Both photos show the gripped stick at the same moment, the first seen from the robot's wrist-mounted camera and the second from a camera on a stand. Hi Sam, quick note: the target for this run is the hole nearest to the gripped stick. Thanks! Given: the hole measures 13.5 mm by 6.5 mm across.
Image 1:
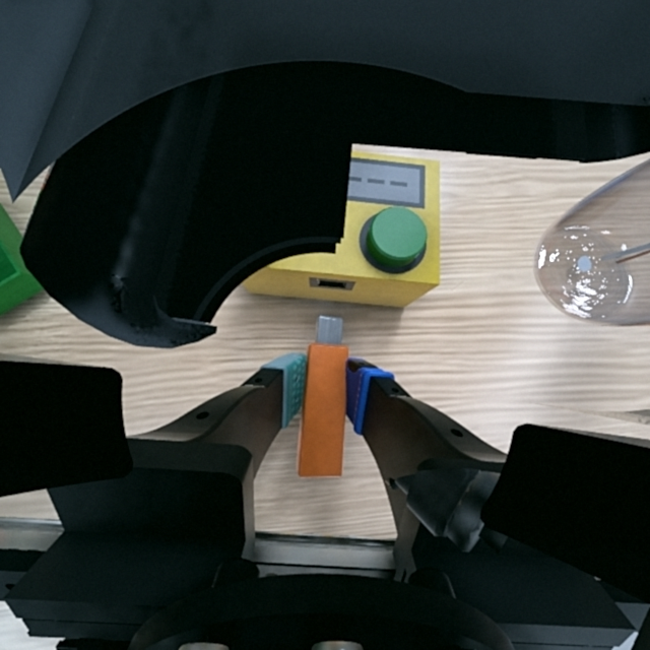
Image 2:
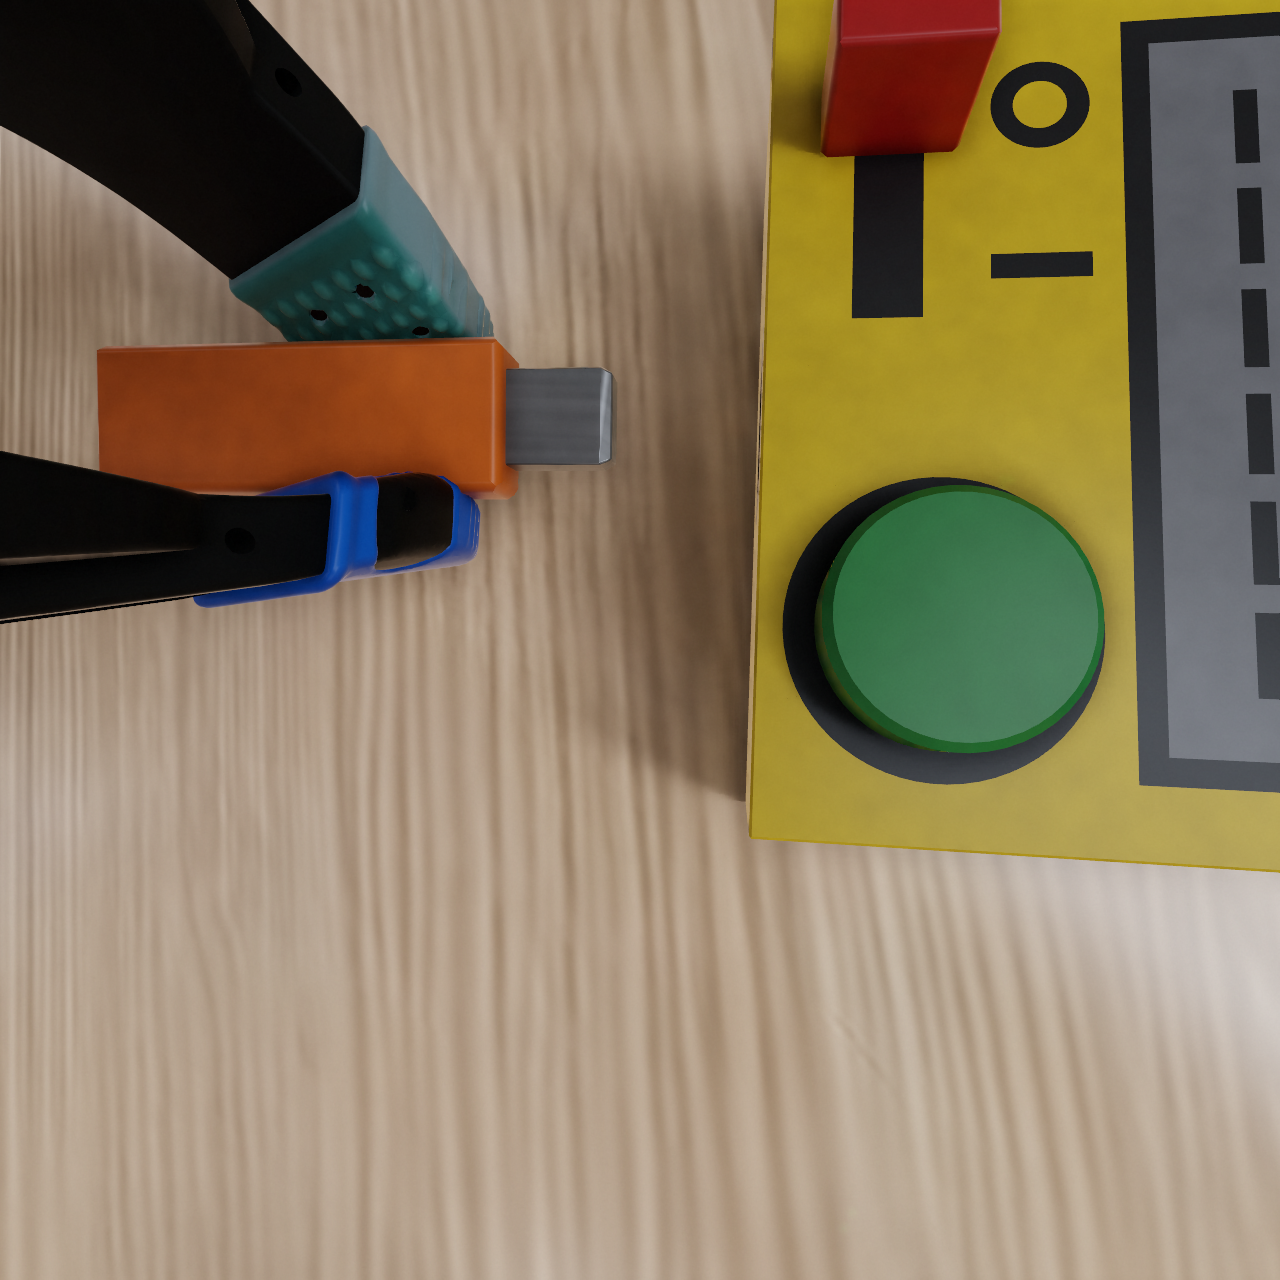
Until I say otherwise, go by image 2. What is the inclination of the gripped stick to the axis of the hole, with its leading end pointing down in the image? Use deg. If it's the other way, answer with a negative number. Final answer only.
0
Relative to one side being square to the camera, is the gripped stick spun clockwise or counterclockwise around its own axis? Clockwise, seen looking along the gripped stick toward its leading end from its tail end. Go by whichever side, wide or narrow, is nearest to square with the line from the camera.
Counterclockwise
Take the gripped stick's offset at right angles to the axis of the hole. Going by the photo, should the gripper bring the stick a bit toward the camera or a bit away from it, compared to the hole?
A bit away from the camera, 4.3 mm.
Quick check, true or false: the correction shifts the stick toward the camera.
False
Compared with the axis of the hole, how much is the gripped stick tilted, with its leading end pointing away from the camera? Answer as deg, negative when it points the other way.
0
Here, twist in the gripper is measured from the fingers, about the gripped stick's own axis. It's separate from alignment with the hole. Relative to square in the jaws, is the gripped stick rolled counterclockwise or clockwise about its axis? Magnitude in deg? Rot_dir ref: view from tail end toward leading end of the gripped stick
Clockwise, 11 deg
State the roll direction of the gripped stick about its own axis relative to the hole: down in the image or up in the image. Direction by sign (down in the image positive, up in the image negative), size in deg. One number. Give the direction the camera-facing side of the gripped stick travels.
10
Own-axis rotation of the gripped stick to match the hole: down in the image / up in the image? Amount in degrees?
Up, 10 deg
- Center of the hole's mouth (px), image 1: (331, 284)
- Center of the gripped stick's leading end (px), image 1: (329, 317)
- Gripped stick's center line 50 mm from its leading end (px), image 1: (322, 422)
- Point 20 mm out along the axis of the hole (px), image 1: (328, 320)
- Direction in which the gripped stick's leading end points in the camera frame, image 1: [0.07, -0.98, 0.18]
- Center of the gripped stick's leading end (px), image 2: (614, 419)
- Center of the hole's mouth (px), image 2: (759, 430)
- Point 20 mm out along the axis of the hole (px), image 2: (613, 430)
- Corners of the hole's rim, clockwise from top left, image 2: (762, 365), (759, 474), (757, 492), (760, 390)
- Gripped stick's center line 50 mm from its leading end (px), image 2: (261, 423)
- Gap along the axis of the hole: 1.90 cm
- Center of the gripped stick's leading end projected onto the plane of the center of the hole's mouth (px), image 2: (760, 419)
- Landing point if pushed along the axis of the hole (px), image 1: (332, 281)
